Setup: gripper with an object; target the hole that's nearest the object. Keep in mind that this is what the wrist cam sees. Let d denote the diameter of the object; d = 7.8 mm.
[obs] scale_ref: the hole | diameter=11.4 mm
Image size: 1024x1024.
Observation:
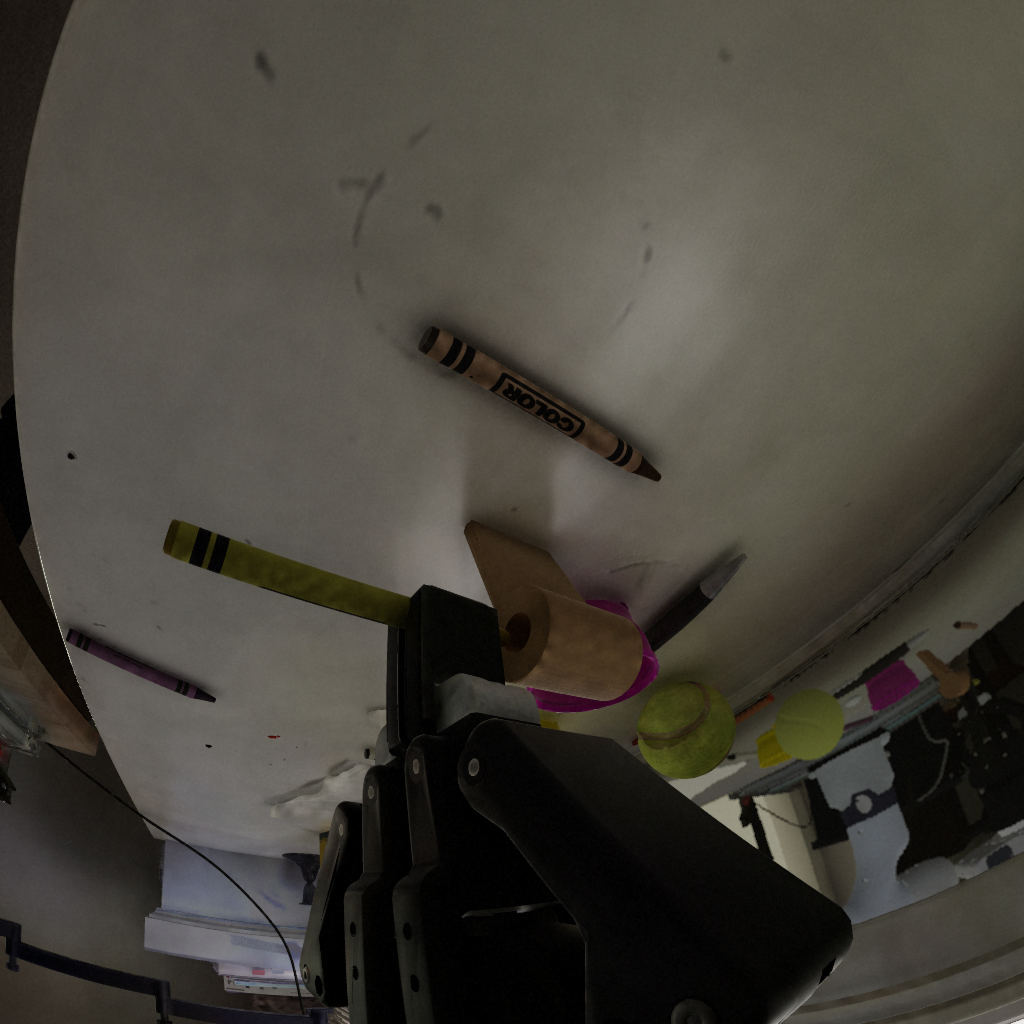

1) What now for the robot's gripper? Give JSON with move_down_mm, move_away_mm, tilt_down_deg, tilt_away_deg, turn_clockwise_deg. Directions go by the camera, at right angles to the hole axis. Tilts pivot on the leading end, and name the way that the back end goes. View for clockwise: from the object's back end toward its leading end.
{"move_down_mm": -2.5, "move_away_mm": -2.6, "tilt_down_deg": -1, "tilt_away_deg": 1, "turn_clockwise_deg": 0}

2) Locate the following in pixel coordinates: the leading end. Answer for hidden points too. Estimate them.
x=505, y=639

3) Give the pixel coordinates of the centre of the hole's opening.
x=516, y=632

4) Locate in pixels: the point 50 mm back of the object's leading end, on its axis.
x=329, y=590

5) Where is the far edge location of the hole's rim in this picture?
x=504, y=629

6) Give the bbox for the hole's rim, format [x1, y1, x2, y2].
[503, 612, 530, 653]

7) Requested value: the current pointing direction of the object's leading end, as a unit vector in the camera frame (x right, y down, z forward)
[0.78, 0.33, 0.53]

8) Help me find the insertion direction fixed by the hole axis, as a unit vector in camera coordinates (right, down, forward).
[0.78, 0.35, 0.51]

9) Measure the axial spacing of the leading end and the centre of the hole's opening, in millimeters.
1 mm

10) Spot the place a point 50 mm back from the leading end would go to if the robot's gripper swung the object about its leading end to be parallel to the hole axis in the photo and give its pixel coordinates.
x=329, y=585

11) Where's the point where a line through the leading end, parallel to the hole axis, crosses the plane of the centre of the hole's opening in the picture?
x=508, y=640
